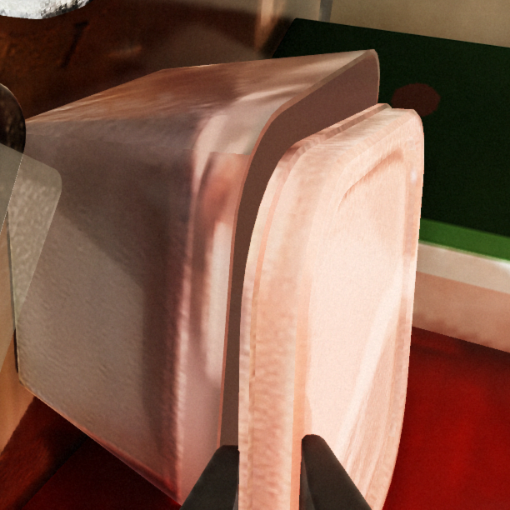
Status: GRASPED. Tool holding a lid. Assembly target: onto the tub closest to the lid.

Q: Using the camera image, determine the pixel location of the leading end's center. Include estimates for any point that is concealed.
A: [333, 362]
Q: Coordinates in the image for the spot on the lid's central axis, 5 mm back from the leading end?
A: [356, 366]
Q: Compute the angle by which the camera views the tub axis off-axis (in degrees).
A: 76°
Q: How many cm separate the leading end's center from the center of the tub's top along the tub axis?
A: 1.4 cm
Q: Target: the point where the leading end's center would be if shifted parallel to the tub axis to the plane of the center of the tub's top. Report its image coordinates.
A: [273, 344]
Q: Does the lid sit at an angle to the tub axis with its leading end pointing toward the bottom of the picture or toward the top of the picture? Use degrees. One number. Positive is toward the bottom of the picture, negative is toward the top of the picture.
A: 6
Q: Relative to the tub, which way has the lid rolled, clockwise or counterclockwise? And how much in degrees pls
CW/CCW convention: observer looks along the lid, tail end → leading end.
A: clockwise, 7°
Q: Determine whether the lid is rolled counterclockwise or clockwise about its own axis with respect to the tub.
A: clockwise
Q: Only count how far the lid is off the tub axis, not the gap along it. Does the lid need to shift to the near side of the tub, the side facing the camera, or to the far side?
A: far
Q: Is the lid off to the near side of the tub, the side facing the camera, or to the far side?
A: near
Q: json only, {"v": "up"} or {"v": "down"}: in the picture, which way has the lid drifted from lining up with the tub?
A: {"v": "down"}
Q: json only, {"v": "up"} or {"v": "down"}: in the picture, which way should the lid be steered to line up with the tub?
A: {"v": "up"}
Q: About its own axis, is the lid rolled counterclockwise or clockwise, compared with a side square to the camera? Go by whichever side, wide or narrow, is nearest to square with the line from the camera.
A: counterclockwise
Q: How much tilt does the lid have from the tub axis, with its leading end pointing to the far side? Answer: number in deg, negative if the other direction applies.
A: 2
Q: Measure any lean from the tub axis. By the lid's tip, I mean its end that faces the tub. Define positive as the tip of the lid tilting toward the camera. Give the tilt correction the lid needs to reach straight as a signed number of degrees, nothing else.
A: 2
